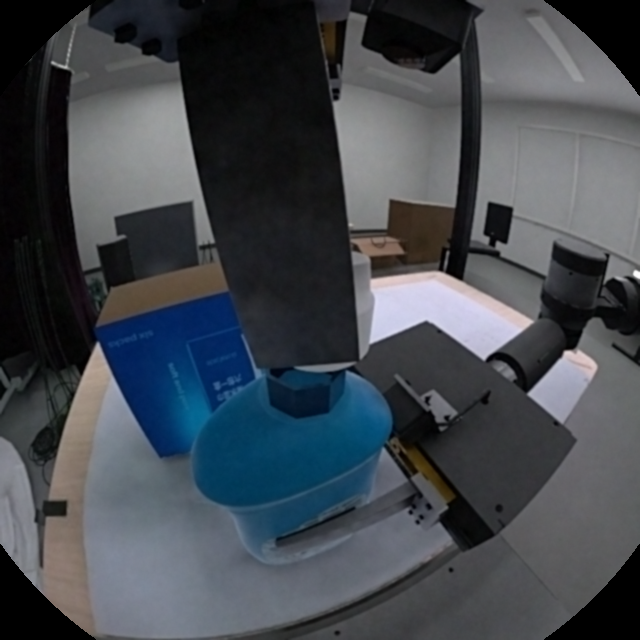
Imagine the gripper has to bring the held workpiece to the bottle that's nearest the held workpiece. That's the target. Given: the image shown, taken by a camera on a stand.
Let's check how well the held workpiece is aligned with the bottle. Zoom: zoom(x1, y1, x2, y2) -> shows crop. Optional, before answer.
zoom(170, 240, 390, 460)
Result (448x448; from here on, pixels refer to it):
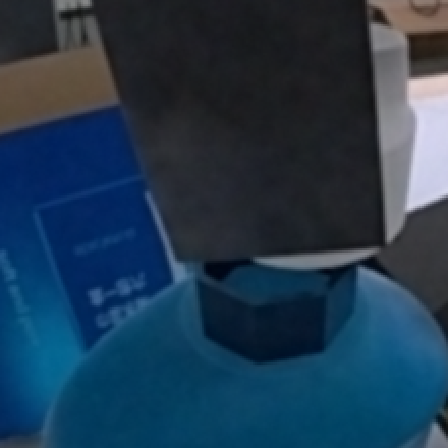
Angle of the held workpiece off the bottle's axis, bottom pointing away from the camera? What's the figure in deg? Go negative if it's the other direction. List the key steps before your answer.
If it were straight, the held workpiece would be seen about 56° from end-on
It's seen about 56° from end-on
Its top leans 56 - 56 = 0°
So: 0
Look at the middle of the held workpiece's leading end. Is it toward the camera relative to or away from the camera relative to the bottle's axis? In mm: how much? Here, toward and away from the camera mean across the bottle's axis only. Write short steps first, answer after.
Bottom at (305, 203), bottle at (272, 245)
Gap along the axis ≈ 4.3 mm
Pushed straight on, it lands at (305, 225)
Its miss has a component of 20.7 px away from the camera
Scale that way ≈ 3.81 px/mm
Offset = 20.7 / 3.81 = 5.4 mm
So: Away, 5.4 mm
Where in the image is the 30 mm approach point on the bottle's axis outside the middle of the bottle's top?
(268, 56)
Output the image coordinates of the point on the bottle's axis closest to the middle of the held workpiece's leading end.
(271, 223)
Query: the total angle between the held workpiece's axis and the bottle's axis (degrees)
1 degree
